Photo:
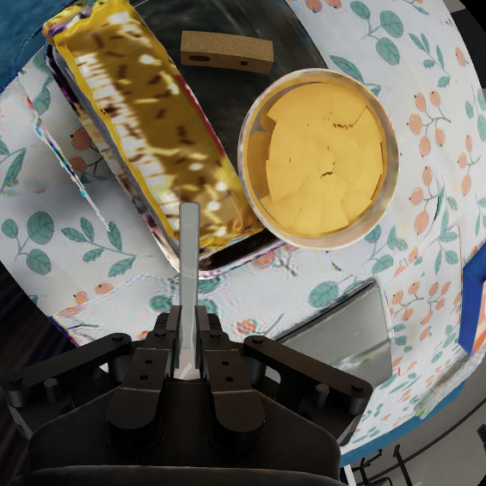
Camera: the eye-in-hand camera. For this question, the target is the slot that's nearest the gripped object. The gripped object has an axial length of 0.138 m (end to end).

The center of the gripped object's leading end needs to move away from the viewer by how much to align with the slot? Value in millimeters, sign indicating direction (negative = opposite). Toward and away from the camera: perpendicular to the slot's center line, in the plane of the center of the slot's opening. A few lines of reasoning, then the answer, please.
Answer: Leading end at [189, 201], slot at [198, 58]
Gap along the axis ≈ 100.6 mm
Pushed straight in, it lands at [199, 53]
Its miss has a component of 4.5 px toward the viewer
Scale that way ≈ 0.83 px/mm
Offset = 4.5 / 0.83 = 5.4 mm
Final answer: 5.4
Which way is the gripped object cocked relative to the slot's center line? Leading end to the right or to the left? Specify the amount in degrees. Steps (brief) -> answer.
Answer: Leading end at [189, 201]
50 mm back along its center line: [188, 289]
If it were straight, that would be at [183, 288]
The difference has a component of 5.6 px to the right
At about 1.72 px/mm, that's 5.6 / 1.72 = 3.3 mm
Its rear end leans asin(3.3 / 50) = 4° that way, so its leading end points to the left
Final answer: 4° left
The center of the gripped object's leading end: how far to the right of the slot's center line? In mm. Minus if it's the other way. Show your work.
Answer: Leading end at [189, 201], slot at [198, 58]
Gap along the axis ≈ 100.6 mm
Pushed straight in, it lands at [199, 53]
Its miss has a component of 0.0 px to the right
Scale that way ≈ 1.53 px/mm
Offset = 0.0 / 1.53 = 0.0 mm
Final answer: 0.0
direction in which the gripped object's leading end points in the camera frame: [0.01, -1.00, -0.10]
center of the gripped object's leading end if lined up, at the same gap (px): [189, 202]
